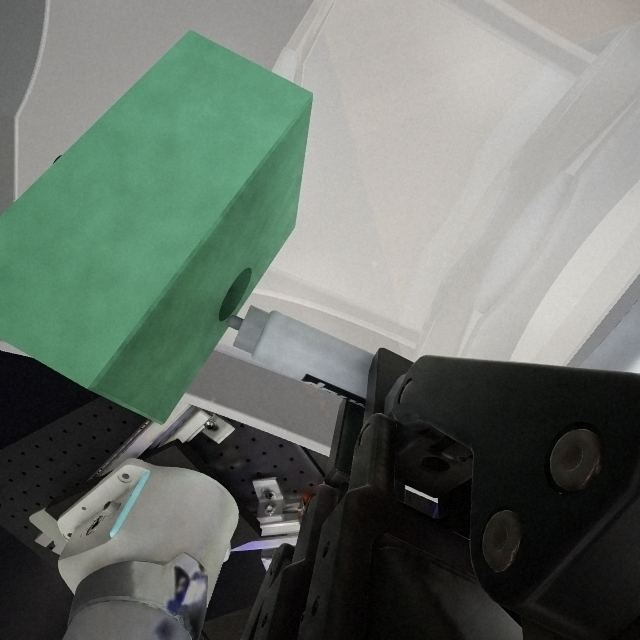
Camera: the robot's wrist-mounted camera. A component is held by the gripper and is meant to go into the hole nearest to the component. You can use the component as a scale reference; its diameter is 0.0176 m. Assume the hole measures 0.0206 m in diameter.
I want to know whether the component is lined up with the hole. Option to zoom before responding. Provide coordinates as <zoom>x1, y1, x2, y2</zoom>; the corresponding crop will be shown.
<zoom>90, 180, 420, 510</zoom>
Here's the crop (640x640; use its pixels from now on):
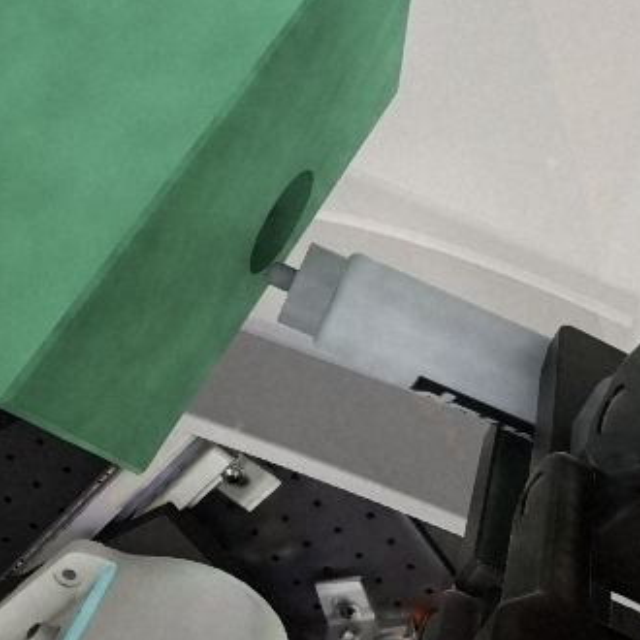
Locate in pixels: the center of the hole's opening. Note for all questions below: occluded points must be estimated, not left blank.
[282, 222]
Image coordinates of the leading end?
[266, 269]
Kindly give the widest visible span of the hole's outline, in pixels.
118
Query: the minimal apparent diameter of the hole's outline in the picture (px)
30
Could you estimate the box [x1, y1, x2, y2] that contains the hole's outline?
[249, 169, 313, 274]
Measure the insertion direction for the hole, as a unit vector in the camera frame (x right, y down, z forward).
[-0.88, -0.48, 0.05]
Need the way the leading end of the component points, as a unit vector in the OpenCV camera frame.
[-0.90, -0.41, -0.14]
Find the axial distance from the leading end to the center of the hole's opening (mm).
3.6
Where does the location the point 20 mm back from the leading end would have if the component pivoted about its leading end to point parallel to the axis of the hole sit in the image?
[372, 328]
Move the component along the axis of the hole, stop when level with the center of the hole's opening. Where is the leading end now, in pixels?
[246, 258]
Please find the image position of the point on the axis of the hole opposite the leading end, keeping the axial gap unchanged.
[300, 232]
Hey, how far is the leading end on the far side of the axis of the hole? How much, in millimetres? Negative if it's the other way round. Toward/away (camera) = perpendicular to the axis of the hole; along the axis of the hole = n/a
-8.0
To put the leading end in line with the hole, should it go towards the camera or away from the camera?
Away
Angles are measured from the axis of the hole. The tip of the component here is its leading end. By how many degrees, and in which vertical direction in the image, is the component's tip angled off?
5° down
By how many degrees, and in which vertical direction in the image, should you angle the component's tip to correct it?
5° up
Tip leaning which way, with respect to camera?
Toward the camera.
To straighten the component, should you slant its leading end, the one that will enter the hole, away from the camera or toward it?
away
